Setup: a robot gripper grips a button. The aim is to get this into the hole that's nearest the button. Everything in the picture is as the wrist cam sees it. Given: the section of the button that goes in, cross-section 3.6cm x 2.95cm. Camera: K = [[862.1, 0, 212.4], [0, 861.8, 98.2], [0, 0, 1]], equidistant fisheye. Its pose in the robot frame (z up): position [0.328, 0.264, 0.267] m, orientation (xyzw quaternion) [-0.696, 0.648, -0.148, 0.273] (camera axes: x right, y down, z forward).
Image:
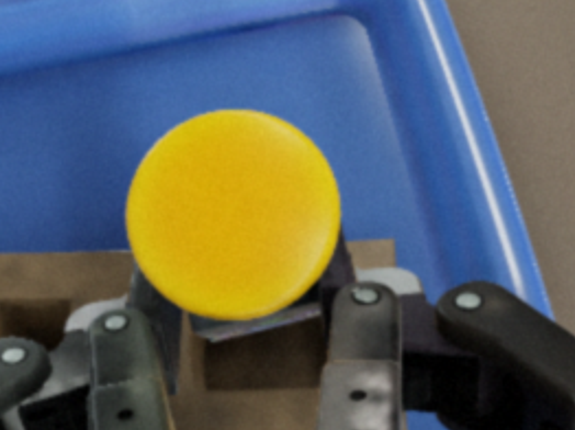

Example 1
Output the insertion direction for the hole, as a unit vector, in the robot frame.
[0.00, 0.00, -1.00]
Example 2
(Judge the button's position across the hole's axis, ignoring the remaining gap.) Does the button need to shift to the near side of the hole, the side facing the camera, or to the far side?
near
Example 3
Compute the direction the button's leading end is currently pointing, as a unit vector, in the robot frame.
[0.25, 0.06, -0.97]
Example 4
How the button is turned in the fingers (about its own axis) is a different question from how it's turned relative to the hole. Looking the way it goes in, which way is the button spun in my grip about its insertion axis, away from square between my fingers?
Counterclockwise
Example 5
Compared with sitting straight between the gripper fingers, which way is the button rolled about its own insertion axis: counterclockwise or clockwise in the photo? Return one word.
counterclockwise
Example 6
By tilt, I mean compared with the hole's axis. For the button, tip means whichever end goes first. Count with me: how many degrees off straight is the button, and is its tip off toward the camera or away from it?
15 degrees, away from the camera.
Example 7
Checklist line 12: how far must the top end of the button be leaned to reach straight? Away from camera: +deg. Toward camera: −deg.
15°
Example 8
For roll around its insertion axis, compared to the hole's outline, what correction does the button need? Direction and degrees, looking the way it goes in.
Clockwise 13°
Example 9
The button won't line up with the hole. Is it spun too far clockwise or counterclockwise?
It's spun 13° too far counterclockwise.
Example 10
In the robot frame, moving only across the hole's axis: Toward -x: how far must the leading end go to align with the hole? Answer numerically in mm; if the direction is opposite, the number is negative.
6.2
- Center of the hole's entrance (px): (259, 333)
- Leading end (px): (260, 276)
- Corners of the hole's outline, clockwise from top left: (191, 281), (328, 275), (331, 387), (186, 391)
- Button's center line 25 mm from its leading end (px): (253, 260)
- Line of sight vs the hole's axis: 20°
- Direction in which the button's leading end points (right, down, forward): [0.12, 0.35, 0.93]
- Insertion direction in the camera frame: [0.15, 0.57, 0.81]
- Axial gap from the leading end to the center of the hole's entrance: 27.5 mm
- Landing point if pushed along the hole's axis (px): (269, 313)
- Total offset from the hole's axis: 6.7 mm
